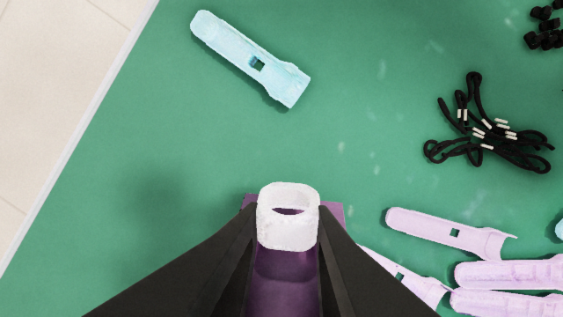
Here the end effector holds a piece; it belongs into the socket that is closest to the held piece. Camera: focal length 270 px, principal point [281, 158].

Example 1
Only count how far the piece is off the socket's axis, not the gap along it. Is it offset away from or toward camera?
Away
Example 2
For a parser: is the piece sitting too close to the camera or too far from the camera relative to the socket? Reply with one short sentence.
It is too far from the camera.
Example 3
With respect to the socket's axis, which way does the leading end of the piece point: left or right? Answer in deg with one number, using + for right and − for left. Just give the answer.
2
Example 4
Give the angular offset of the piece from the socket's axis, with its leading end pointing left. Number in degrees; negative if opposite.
-2
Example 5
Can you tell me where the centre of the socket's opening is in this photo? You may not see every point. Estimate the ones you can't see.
[286, 252]
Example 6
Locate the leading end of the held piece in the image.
[287, 226]
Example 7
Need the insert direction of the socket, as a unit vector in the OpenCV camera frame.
[-0.05, 0.85, 0.53]
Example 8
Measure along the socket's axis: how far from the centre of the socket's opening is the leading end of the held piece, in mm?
12 mm
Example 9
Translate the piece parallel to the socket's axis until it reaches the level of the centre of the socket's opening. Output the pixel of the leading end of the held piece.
[285, 245]
